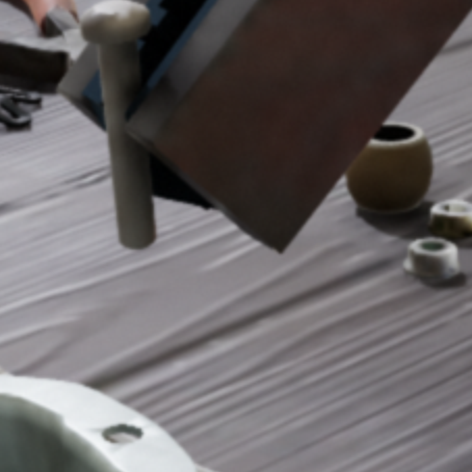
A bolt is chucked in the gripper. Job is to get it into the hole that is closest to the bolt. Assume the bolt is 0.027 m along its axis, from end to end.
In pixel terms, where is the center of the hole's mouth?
(122, 434)
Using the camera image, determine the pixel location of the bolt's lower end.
(138, 244)
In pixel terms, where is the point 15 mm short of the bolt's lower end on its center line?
(125, 118)
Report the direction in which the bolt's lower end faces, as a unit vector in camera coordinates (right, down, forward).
[0.15, 0.84, 0.53]
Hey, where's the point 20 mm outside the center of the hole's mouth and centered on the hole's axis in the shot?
(117, 272)
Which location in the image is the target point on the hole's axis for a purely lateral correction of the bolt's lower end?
(117, 265)
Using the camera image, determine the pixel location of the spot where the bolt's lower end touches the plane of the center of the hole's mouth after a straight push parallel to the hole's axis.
(142, 410)
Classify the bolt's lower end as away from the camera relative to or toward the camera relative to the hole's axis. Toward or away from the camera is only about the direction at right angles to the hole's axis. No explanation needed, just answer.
away
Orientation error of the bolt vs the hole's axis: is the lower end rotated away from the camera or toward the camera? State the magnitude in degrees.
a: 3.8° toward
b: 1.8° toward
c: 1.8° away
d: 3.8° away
d
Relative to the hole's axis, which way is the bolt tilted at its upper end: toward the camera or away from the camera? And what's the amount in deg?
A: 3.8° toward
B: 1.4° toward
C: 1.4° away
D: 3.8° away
A
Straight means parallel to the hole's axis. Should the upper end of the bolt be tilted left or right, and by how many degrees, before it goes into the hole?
Right, 4.0 degrees
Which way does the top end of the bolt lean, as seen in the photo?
Left
